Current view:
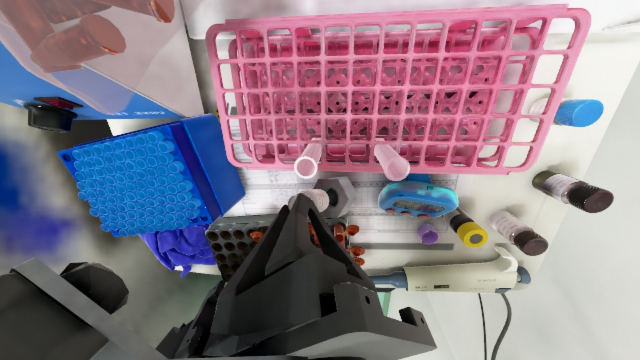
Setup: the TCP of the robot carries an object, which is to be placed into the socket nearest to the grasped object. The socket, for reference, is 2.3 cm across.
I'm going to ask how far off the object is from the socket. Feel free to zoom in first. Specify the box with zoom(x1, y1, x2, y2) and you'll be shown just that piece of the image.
zoom(280, 160, 380, 260)
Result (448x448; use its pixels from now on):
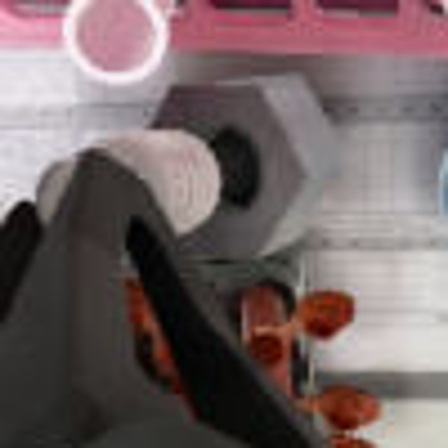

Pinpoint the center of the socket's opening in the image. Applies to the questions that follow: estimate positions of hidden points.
[213, 170]

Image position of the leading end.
[177, 179]

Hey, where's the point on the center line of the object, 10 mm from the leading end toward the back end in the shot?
[155, 184]

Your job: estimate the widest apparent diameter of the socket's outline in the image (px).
101

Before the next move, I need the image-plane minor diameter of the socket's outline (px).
93

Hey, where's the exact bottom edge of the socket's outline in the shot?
[222, 220]

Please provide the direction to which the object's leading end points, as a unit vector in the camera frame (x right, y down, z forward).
[0.45, 0.00, 0.89]

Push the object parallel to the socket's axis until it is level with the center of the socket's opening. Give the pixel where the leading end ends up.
[198, 175]

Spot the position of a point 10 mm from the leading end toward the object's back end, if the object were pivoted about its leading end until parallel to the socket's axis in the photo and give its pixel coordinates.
[158, 183]

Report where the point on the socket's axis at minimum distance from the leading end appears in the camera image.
[192, 174]

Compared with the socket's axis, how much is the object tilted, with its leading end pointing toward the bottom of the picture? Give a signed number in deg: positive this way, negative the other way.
-0.4

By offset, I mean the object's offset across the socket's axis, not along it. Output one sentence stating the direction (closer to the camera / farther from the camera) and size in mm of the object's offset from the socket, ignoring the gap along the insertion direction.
The object is 3.8 mm farther from the camera.

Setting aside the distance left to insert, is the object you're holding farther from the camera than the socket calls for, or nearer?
Farther
